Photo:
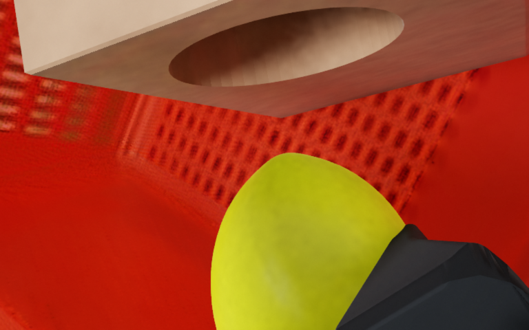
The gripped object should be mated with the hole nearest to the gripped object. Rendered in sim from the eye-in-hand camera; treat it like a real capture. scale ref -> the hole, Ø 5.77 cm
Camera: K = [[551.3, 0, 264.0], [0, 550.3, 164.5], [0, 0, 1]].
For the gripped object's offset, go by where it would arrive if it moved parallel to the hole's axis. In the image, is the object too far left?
Yes
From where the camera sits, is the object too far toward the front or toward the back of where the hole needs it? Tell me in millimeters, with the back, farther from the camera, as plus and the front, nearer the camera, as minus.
-3 mm
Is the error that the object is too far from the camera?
No
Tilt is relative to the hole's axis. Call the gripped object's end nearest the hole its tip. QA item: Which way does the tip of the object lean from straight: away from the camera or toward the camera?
The tip leans 17° toward the camera.
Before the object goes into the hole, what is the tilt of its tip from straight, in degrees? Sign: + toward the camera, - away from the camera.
+17°
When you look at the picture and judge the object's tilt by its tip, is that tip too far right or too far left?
The tip is too far left.
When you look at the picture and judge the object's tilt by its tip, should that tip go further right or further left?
The tip should go further right.
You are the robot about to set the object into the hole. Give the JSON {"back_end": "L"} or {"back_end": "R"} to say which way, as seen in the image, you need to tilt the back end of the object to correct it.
{"back_end": "L"}
